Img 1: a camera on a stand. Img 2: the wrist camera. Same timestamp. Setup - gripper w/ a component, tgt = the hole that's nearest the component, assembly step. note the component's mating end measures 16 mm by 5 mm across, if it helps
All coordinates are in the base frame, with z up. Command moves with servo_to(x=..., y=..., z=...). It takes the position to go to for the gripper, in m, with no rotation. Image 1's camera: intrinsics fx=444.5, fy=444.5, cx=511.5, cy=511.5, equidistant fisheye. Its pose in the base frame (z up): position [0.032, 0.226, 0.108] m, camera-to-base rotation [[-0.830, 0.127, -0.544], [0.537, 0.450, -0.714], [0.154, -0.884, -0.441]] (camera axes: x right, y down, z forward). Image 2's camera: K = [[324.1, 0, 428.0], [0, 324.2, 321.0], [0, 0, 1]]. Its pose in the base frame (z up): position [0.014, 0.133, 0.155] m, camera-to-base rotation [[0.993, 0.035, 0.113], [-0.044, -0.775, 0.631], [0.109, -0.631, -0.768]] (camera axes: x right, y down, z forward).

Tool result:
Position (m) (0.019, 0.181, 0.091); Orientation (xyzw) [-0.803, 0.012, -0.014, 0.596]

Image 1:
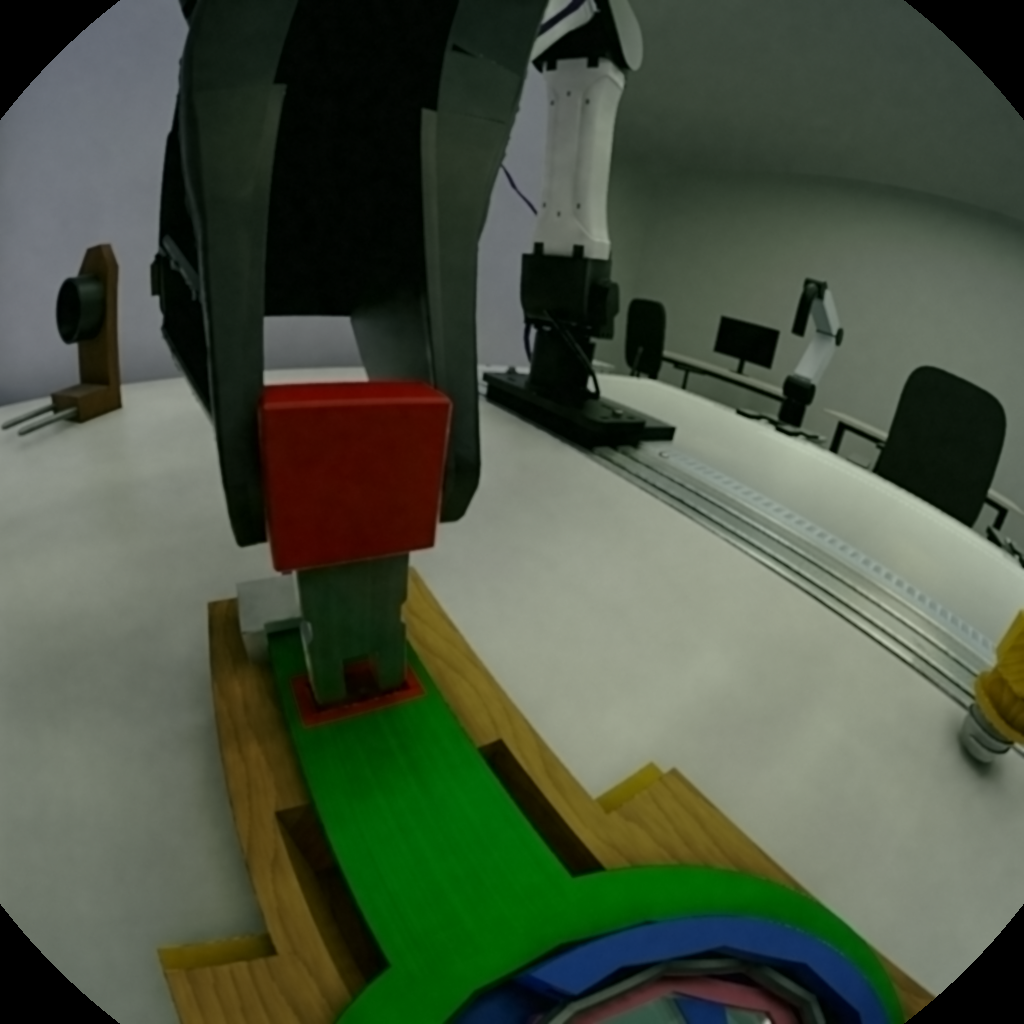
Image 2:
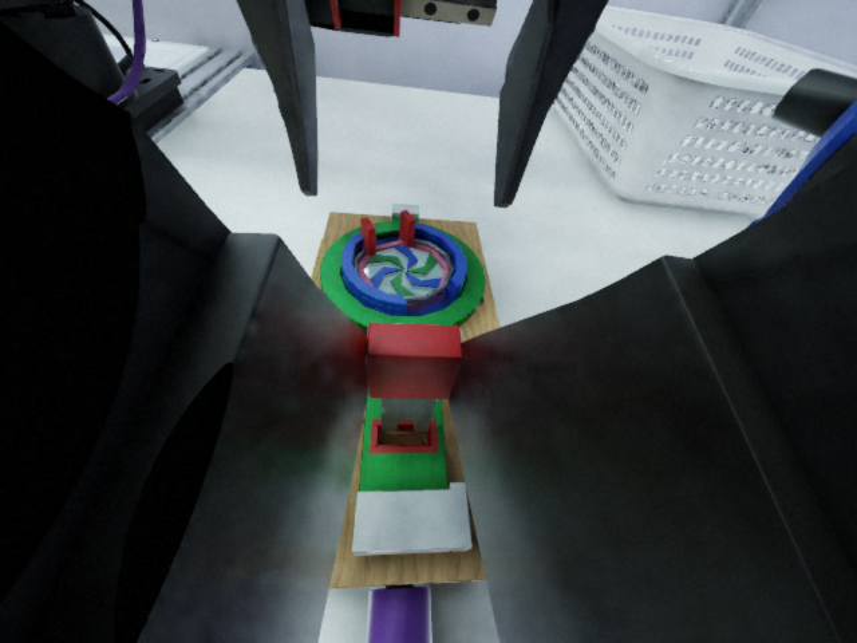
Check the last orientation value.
[-0.803, 0.012, -0.014, 0.596]
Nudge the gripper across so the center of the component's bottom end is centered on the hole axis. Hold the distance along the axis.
servo_to(x=0.019, y=0.179, z=0.091)
